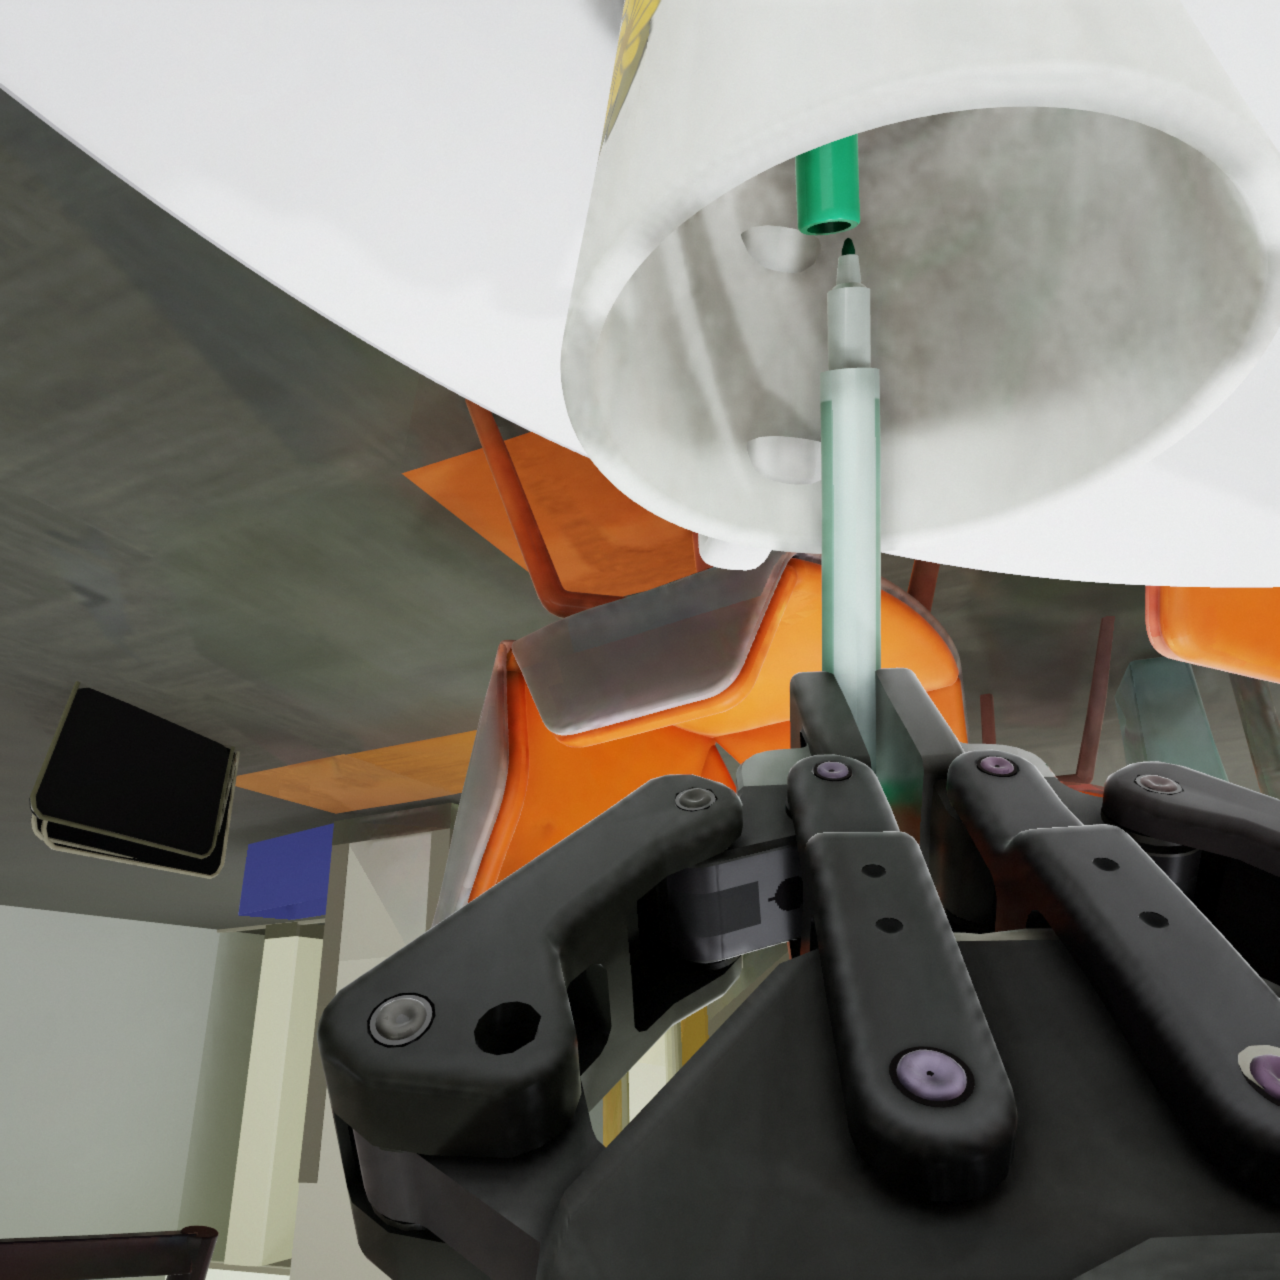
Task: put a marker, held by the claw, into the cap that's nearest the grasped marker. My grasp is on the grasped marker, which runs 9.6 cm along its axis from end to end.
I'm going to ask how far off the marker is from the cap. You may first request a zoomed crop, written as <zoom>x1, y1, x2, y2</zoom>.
<zoom>710, 150, 990, 430</zoom>
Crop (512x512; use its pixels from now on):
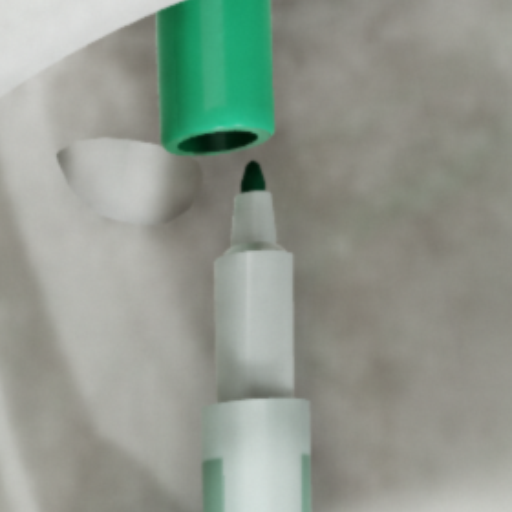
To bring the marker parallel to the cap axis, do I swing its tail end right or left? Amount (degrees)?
Right, 1 deg
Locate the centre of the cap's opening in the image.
[217, 141]
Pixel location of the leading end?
[252, 160]
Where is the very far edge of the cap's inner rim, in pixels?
[218, 151]
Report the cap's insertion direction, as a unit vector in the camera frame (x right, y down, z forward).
[-0.07, -0.99, -0.16]
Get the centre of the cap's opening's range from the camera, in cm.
17.4 cm
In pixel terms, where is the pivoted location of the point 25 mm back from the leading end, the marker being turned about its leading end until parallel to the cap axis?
[261, 444]
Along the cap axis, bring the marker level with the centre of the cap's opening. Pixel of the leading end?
[252, 136]
